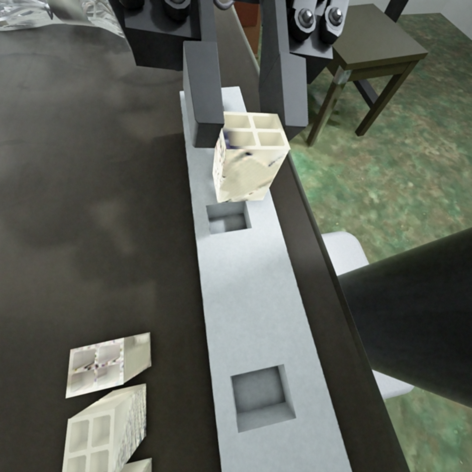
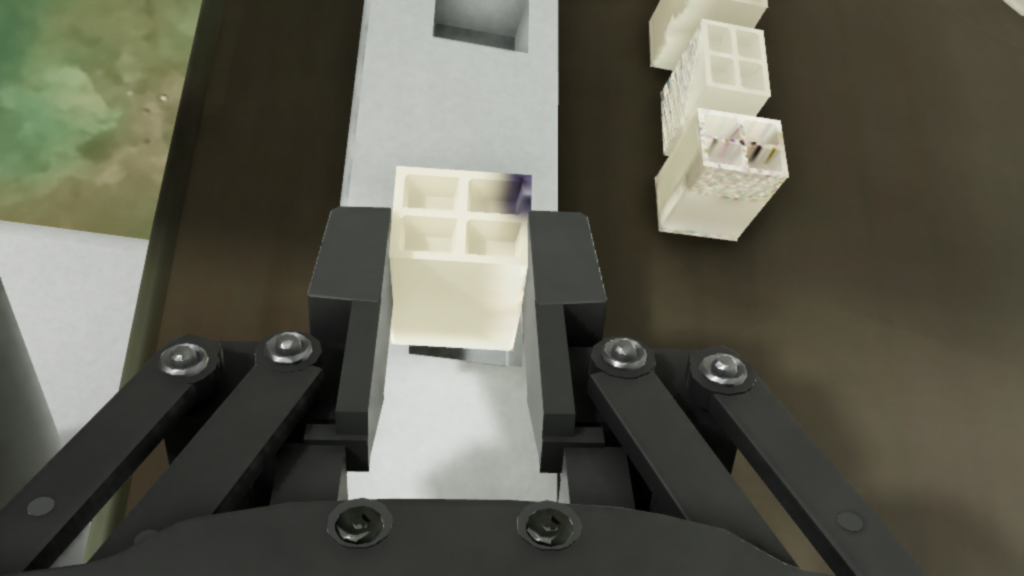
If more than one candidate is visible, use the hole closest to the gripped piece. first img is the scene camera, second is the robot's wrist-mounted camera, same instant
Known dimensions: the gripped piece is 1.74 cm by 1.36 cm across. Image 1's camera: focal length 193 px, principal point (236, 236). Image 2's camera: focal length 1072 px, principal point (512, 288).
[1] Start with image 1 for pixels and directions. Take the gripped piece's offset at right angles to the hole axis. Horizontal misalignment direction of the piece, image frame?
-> right

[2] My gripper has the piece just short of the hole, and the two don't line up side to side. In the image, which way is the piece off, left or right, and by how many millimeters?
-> Right, 3 mm

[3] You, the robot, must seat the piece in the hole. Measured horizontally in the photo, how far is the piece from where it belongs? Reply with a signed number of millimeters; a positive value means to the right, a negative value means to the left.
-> +3 mm

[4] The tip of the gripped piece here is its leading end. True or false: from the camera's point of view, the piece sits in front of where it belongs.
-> False

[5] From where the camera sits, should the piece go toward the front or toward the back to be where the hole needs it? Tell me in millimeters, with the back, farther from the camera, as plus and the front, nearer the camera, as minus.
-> -6 mm

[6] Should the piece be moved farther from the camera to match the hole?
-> No

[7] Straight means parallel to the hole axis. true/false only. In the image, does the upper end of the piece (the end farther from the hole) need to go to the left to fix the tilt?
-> true

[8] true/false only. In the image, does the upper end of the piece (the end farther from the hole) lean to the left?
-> false
